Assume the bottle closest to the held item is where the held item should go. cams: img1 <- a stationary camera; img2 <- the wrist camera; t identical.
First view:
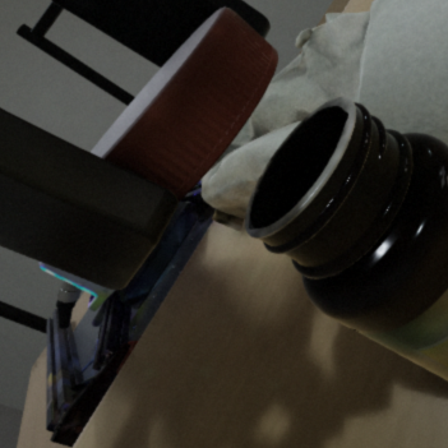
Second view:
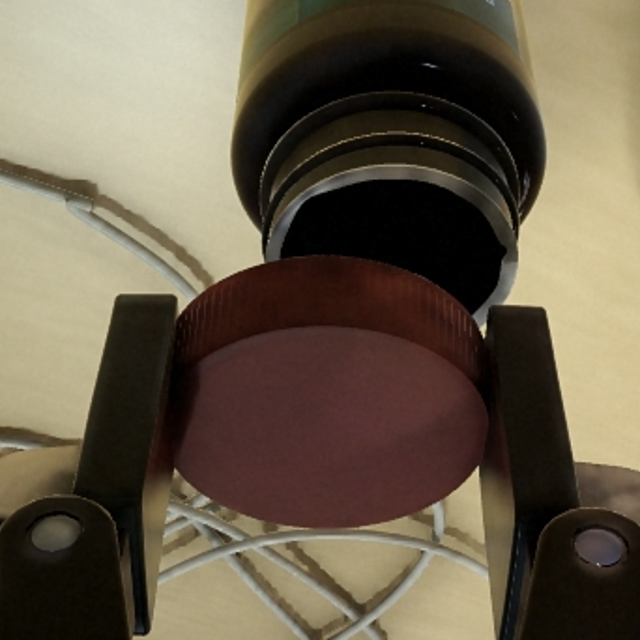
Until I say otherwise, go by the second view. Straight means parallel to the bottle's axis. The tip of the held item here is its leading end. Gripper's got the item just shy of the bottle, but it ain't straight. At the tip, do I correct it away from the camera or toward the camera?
Away
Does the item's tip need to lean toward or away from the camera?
It needs to lean away from the camera.
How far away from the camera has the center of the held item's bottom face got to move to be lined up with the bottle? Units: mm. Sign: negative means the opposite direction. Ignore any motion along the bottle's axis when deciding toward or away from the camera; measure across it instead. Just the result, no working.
0.3
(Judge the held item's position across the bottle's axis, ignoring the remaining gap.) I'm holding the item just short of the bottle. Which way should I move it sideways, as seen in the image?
Right.
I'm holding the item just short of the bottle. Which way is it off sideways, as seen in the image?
Left.
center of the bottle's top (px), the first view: (295, 162)
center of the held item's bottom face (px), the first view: (199, 137)
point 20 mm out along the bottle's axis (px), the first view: (213, 104)
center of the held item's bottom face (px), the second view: (326, 367)
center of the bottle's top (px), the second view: (391, 267)
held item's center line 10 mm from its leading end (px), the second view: (325, 430)
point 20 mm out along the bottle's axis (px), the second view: (394, 373)
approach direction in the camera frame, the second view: [0.01, -0.63, 0.78]
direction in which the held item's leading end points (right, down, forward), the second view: [0.00, -0.68, 0.73]
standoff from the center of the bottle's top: 19.3 mm
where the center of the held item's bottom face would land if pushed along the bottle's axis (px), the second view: (328, 266)
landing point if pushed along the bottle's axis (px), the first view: (285, 194)
